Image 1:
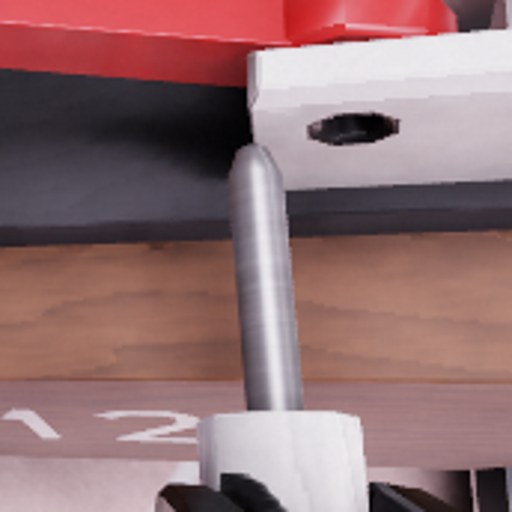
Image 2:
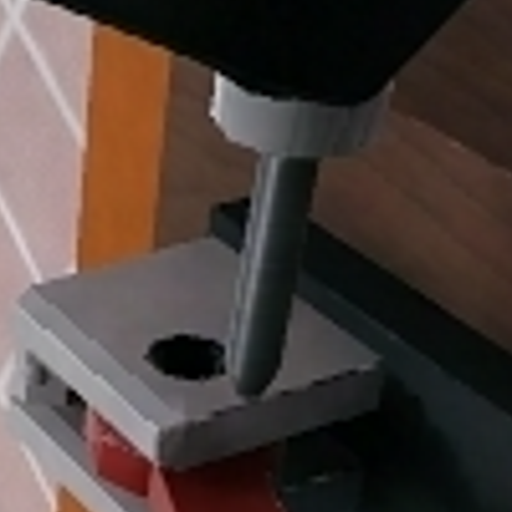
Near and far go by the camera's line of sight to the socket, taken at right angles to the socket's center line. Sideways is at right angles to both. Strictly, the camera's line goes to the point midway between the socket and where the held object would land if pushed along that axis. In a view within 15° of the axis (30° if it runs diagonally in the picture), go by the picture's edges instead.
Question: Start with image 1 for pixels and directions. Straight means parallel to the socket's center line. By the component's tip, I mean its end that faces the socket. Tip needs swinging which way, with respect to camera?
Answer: Away from the camera.

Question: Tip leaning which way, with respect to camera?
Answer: Toward the camera.

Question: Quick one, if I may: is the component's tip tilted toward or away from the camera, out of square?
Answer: Toward

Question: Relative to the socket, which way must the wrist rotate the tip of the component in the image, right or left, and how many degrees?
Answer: Right, 2 degrees

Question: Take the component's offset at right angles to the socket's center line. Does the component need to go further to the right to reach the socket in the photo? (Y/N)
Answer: Y
